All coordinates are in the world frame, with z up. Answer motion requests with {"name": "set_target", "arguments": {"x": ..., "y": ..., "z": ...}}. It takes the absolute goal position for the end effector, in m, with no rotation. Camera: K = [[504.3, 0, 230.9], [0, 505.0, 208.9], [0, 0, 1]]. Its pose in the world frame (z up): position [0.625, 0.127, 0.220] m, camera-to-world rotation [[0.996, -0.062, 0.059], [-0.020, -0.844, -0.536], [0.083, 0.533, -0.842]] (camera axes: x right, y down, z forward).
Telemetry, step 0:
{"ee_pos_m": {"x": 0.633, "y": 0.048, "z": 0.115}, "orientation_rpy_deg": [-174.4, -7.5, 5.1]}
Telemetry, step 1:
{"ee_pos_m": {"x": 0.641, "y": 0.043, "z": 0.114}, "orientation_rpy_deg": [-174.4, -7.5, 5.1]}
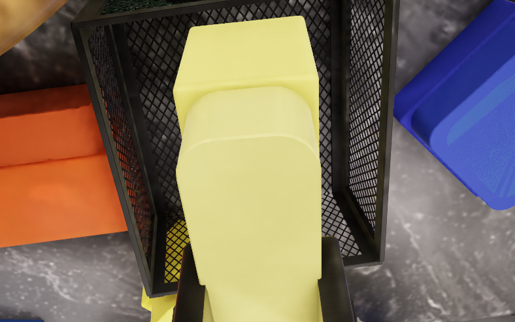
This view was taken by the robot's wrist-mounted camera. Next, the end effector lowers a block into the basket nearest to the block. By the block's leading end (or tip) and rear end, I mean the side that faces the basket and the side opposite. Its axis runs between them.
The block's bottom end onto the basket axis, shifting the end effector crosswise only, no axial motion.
{"name": "set_target", "arguments": {"x": 0.640, "y": 0.038, "z": 0.114}}

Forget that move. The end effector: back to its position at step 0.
{"name": "set_target", "arguments": {"x": 0.633, "y": 0.048, "z": 0.115}}

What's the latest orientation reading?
[-174.4, -7.5, 5.1]
